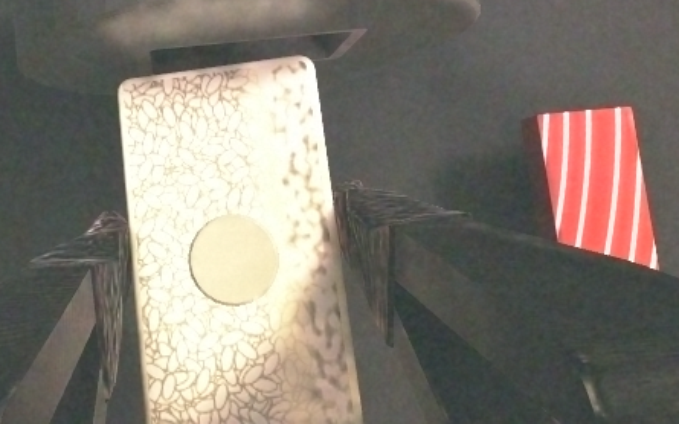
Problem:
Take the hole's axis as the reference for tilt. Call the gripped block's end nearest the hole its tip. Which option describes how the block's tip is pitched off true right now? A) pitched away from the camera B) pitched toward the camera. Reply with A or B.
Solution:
A
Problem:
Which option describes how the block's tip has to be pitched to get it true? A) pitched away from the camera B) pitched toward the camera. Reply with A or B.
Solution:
B
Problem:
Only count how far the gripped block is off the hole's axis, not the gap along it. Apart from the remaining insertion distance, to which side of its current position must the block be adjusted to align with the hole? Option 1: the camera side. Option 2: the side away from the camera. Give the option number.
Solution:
2
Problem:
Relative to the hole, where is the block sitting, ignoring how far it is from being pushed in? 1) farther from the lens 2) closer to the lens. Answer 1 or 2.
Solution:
2
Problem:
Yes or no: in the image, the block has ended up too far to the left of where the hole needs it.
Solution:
Yes
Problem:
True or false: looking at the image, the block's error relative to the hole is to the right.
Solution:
False
